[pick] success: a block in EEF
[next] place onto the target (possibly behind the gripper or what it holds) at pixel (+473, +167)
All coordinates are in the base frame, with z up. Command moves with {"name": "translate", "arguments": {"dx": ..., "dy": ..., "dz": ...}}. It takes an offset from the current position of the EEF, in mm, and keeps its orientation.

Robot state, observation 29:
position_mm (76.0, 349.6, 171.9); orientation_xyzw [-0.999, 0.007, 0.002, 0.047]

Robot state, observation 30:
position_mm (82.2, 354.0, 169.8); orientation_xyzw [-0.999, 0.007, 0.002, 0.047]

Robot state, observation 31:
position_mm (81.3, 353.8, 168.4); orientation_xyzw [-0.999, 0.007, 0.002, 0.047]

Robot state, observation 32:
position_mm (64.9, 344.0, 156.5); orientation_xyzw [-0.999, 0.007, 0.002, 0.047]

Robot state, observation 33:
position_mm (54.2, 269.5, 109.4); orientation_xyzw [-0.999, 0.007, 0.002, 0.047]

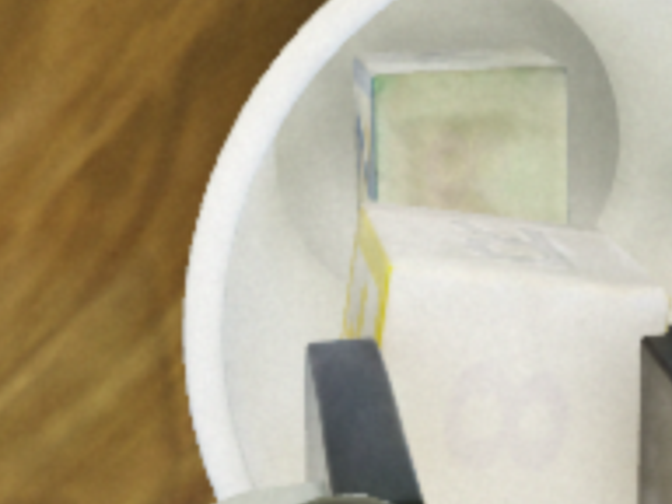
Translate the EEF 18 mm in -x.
{"name": "translate", "arguments": {"dx": -18.0, "dy": 0.0, "dz": 0.0}}
